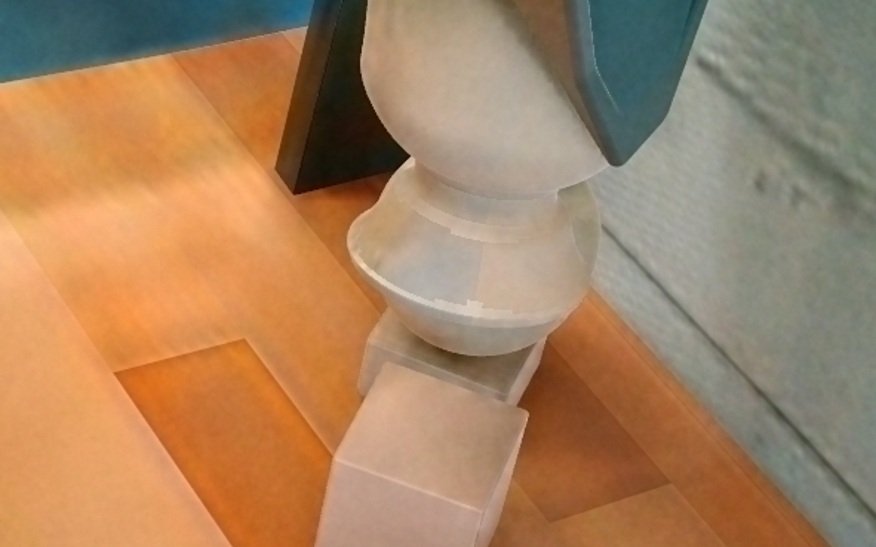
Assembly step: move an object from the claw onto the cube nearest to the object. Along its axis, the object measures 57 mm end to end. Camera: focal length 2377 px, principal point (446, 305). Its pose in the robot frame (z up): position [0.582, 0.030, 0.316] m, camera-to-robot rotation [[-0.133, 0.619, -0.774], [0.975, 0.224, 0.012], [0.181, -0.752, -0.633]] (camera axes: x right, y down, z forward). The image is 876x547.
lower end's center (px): (467, 268)
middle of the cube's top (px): (432, 433)
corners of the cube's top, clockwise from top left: (387, 357), (531, 411), (481, 513), (330, 456)
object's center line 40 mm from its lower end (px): (513, 50)
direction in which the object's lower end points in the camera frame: [-0.18, 0.86, 0.47]
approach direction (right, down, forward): [-0.18, 0.75, 0.63]
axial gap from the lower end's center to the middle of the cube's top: 39.1 mm
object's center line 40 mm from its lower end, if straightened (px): (514, 73)
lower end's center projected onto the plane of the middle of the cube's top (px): (426, 435)
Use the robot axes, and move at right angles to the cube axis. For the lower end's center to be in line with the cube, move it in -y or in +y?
+y
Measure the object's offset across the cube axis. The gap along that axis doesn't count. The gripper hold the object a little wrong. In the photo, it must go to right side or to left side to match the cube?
Right side
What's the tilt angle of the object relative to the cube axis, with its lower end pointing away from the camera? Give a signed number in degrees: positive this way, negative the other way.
-11.0
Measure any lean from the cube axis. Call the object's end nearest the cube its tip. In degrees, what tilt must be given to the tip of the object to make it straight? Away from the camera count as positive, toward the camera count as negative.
+11.0°
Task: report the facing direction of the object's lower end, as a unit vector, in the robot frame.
[0.19, 0.02, -0.98]
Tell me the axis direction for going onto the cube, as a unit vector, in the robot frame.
[0.00, 0.00, -1.00]
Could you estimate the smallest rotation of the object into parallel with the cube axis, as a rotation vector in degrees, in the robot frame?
[-1, 11, 0]
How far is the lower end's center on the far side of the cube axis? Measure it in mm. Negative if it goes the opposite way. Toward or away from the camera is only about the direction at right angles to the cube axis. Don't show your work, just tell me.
-1.1
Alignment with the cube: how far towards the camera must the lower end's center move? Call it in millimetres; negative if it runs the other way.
-1.1
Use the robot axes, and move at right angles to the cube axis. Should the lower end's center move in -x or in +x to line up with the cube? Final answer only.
-x
